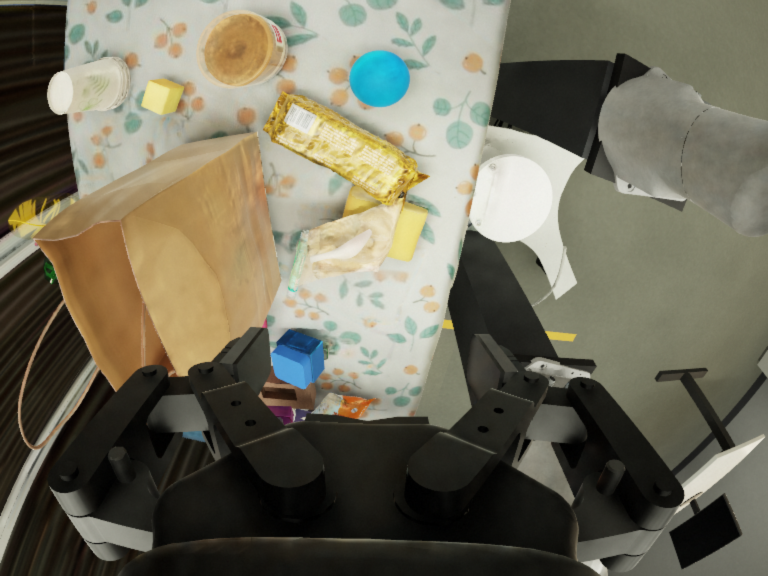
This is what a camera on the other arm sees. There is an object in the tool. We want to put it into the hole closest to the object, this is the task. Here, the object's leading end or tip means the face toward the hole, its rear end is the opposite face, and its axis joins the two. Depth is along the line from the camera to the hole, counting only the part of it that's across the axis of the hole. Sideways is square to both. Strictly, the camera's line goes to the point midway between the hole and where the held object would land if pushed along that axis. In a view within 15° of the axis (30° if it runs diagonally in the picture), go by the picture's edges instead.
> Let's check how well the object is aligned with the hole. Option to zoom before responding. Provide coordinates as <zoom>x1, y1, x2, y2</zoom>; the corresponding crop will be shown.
<zoom>240, 350, 340, 450</zoom>
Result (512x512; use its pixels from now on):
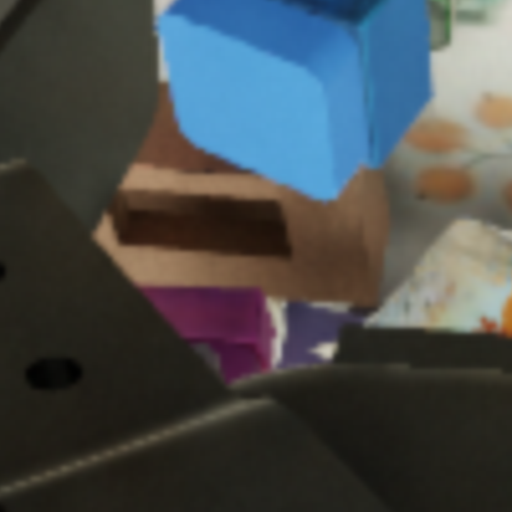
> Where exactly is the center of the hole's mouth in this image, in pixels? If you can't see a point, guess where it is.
(196, 223)
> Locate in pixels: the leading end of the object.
(176, 306)
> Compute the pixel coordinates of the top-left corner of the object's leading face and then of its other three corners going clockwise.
(73, 280), (262, 288), (277, 330), (96, 323)
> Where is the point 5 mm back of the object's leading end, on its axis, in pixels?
(174, 320)
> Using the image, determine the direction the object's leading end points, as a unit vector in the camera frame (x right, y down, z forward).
[-0.06, -0.69, 0.72]
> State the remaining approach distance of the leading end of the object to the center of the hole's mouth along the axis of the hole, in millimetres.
35.6 mm
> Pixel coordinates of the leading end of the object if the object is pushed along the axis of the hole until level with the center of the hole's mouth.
(197, 224)
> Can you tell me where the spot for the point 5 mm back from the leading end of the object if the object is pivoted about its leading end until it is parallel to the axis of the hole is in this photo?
(173, 318)
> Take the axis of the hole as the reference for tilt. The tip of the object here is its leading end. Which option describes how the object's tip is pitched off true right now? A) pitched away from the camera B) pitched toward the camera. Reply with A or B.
B
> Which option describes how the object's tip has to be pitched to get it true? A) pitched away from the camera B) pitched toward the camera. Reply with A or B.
A
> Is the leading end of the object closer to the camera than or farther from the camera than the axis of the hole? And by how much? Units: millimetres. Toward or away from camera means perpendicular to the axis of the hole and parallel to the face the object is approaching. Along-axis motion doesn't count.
Hard to tell from this view: probably between 3.0 mm closer and 10.0 mm farther. I'd look again from closer, or from another side.
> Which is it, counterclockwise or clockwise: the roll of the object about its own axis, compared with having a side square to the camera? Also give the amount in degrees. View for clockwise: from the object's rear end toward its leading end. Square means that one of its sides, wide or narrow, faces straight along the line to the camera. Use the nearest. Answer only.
Counterclockwise, 14.7 deg
